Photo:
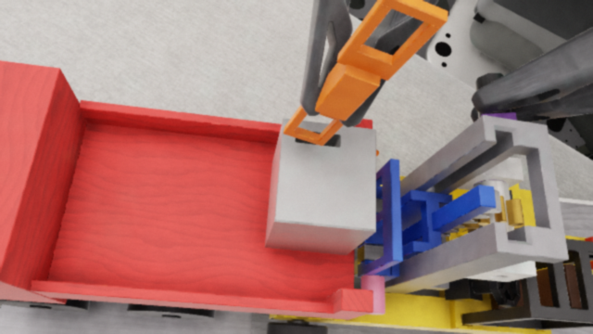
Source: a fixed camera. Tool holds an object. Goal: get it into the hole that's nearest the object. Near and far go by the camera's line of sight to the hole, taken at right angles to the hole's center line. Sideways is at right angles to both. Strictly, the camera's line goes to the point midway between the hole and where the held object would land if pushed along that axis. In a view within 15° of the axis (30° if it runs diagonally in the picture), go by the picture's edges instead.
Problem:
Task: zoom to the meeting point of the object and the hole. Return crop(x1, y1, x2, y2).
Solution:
crop(220, 40, 400, 220)
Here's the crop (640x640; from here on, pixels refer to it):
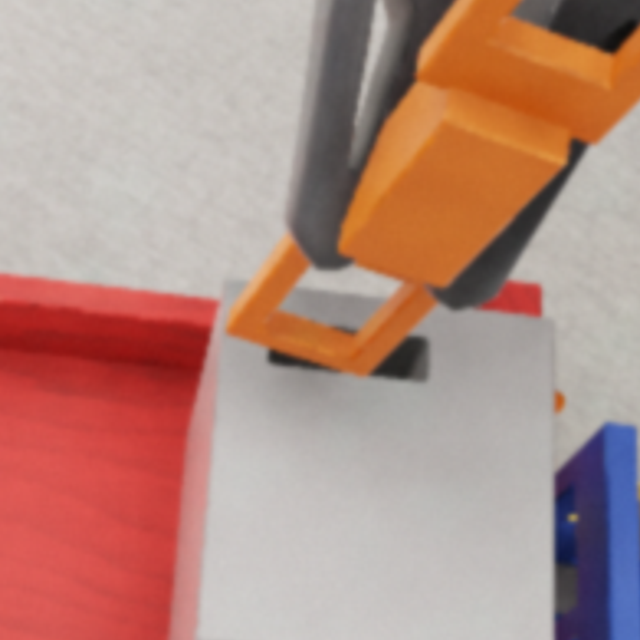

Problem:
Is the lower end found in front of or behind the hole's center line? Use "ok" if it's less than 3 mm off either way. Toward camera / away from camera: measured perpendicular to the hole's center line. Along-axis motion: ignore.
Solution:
In front

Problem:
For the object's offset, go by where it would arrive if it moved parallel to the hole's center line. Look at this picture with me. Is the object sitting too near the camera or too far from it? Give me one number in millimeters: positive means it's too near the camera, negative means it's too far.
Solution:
+6 mm

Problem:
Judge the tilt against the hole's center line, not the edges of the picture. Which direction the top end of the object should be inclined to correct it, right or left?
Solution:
It should be inclined to the left.

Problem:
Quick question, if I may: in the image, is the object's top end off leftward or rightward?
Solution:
It is off 11° rightward.

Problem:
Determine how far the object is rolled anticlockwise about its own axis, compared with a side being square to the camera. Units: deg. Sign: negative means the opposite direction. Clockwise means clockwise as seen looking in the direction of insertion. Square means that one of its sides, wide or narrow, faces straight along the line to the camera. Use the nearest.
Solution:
+27

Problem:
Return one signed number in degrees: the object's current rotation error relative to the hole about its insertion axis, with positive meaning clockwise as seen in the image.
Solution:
6
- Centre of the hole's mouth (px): (349, 350)
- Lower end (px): (297, 344)
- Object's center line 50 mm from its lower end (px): (529, 73)
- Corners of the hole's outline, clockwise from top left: (270, 318), (429, 338), (428, 382), (266, 363)
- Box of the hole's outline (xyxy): [266, 318, 429, 382]
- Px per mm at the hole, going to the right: 9.5
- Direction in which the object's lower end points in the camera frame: [-0.32, 0.33, 0.89]
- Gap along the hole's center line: 9 mm
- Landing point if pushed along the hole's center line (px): (284, 381)
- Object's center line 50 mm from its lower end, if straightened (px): (402, 50)
